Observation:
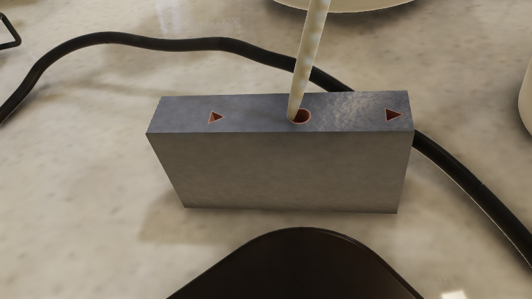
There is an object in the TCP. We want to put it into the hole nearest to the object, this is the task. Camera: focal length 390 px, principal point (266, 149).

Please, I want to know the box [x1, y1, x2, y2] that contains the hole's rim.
[289, 109, 309, 122]
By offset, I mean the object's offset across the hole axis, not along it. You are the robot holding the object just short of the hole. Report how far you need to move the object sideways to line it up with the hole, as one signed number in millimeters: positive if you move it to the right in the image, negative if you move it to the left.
+3 mm
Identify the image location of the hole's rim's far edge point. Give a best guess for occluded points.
(298, 109)
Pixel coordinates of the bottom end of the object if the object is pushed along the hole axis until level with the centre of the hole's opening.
(290, 121)
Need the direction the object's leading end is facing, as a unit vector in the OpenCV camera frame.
[-0.17, 0.79, 0.58]
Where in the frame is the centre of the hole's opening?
(299, 115)
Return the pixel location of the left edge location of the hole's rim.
(289, 117)
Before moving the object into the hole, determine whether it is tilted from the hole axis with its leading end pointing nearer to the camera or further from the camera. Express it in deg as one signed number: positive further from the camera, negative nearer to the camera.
-12
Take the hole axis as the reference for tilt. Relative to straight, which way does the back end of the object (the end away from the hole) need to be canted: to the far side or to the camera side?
Camera side
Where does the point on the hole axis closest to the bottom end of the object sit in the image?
(299, 114)
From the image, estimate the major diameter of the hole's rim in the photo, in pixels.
20
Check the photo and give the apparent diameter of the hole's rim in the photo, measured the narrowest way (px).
14
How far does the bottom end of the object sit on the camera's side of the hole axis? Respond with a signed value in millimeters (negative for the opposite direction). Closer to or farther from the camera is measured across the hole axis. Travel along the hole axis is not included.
2
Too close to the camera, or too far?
Too close.
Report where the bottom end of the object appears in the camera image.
(290, 119)
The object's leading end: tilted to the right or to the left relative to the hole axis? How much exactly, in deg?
18° left
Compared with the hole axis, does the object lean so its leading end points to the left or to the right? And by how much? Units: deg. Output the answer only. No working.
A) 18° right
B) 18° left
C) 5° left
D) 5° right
B
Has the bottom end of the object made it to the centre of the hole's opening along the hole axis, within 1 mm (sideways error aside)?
Yes
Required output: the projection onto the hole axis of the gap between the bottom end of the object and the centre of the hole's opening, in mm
1
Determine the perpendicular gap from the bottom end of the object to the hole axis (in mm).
4
